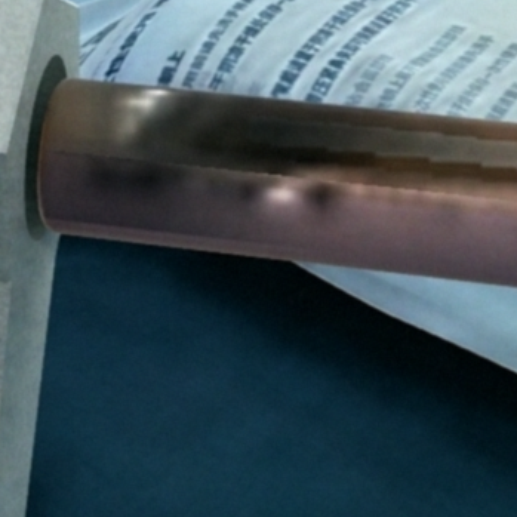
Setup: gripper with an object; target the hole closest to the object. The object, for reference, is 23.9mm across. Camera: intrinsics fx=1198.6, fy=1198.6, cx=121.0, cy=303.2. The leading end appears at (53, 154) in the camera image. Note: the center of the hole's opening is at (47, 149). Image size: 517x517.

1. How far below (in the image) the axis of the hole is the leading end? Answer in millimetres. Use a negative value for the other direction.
0.7

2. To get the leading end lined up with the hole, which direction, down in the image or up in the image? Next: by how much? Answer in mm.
0.7 mm up

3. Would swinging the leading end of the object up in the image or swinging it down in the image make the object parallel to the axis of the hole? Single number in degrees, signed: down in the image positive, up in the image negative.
-1

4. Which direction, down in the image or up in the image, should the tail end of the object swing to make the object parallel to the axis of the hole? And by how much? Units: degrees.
1° down

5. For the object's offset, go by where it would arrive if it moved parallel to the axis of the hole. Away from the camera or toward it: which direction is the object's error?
Away from the camera.

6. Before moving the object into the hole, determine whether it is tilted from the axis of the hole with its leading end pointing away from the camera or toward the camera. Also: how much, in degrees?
0°

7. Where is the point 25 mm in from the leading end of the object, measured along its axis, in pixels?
(213, 172)

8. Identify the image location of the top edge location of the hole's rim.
(58, 54)

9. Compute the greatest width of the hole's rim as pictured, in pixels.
188

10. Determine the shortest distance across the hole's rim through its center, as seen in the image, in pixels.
39

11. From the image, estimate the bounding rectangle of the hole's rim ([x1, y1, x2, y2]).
[24, 55, 68, 241]

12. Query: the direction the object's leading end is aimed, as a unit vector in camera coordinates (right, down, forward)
[-0.98, -0.12, 0.13]

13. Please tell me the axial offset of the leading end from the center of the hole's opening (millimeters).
0.4

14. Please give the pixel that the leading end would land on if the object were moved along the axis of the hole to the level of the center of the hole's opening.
(50, 154)

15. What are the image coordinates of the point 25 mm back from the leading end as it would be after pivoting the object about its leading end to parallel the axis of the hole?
(213, 174)

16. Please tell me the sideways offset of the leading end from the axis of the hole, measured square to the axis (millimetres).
2.5
